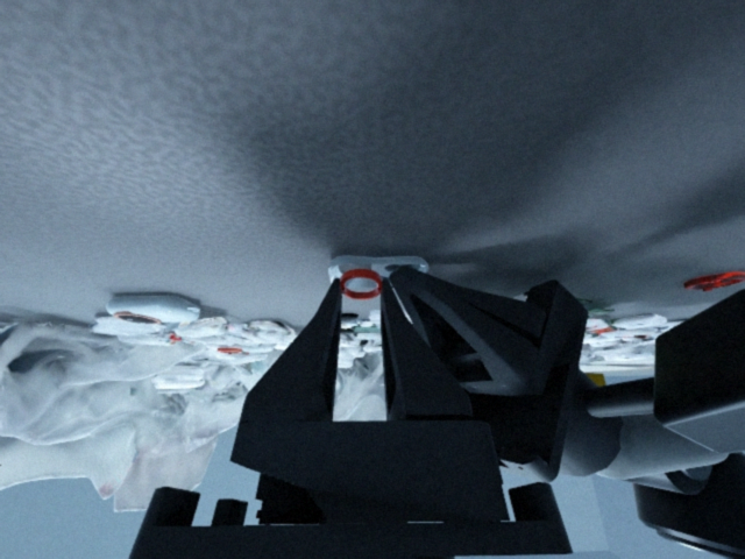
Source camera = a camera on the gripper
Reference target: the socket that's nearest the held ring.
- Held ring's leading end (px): (361, 282)
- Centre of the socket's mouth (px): (377, 276)
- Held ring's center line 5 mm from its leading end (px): (361, 290)
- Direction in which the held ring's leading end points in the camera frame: [-0.01, -0.88, 0.47]
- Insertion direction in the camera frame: [-0.01, -0.93, 0.36]
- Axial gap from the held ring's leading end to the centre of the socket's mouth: 6.6 mm
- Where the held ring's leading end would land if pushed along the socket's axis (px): (361, 270)
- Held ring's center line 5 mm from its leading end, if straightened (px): (361, 291)

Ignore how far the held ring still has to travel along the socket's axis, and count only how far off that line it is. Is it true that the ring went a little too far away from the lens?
No

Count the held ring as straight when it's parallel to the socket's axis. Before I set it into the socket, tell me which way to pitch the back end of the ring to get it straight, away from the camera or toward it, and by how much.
Away from the camera by 7°

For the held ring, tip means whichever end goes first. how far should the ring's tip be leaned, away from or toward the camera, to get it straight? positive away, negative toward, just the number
-7°

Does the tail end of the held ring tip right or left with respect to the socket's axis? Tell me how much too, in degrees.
0 degrees
